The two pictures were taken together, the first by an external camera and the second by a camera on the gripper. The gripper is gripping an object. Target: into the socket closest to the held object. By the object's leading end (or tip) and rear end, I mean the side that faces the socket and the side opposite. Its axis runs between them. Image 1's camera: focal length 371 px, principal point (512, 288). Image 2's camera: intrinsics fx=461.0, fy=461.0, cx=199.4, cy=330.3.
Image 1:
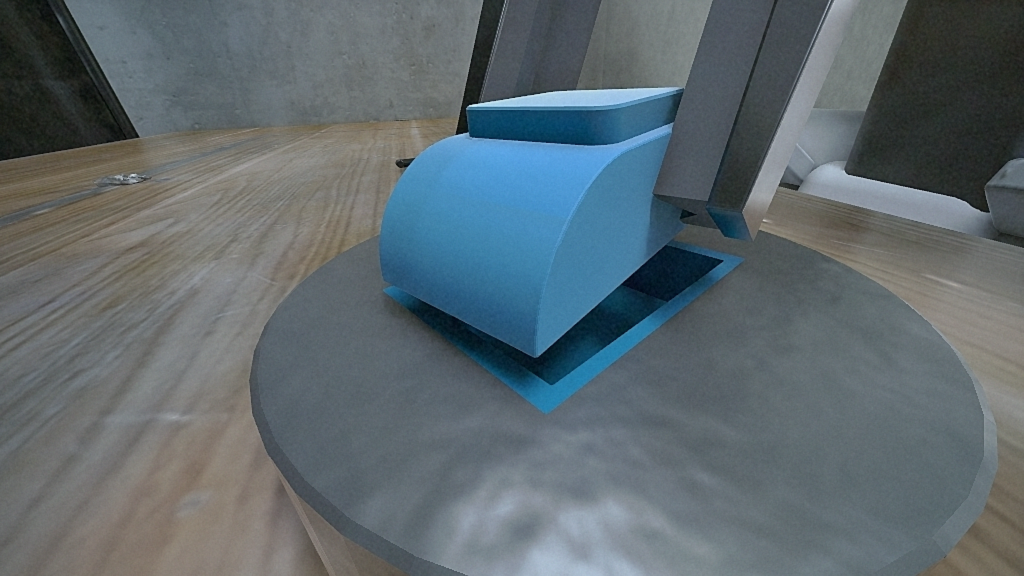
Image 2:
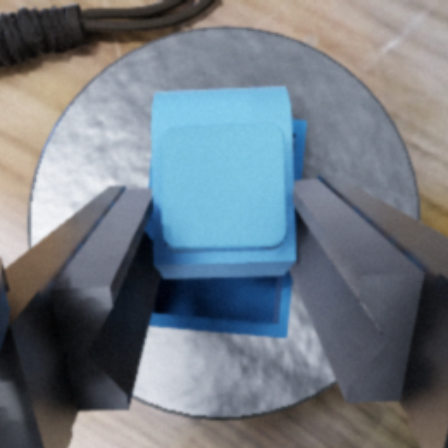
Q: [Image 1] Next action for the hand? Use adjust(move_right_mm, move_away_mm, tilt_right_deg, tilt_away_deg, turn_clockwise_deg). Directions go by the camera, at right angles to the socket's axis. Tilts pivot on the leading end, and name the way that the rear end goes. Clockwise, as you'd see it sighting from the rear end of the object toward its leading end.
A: adjust(4.6, 6.3, 2, 3, 6)

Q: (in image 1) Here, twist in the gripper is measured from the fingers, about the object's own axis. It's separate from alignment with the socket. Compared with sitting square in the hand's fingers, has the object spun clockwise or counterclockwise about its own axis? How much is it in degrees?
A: clockwise, 1 degree

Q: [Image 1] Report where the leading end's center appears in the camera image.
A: (548, 250)

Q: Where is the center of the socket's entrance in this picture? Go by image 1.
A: (572, 273)

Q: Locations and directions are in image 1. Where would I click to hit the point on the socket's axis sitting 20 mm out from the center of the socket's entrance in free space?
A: (578, 170)

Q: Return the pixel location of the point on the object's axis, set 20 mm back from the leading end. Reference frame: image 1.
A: (545, 129)

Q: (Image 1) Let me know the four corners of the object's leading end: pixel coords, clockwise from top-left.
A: (383, 281), (554, 200), (689, 224), (536, 359)

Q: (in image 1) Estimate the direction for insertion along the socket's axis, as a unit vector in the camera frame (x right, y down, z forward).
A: [0.03, 0.88, 0.47]

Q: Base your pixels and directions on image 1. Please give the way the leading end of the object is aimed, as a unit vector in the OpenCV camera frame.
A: [0.07, 0.86, 0.51]

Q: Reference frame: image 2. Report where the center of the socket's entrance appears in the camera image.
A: (220, 223)

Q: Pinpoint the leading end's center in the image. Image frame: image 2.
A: (221, 188)

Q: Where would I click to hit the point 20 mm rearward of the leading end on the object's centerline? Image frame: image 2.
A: (222, 155)

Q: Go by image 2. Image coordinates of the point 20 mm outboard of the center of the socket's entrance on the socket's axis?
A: (221, 205)

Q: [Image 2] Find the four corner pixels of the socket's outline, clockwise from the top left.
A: (163, 124), (295, 133), (278, 324), (146, 312)

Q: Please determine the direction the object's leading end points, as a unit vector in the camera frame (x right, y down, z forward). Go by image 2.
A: [0.04, 0.05, 1.00]

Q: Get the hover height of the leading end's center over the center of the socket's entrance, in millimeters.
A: 7 mm

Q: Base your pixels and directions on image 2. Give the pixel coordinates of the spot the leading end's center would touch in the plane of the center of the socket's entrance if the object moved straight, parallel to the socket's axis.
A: (221, 196)

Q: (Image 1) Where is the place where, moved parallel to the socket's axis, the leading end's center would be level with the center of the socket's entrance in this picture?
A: (548, 287)

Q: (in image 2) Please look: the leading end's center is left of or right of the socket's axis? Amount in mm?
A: 0 mm
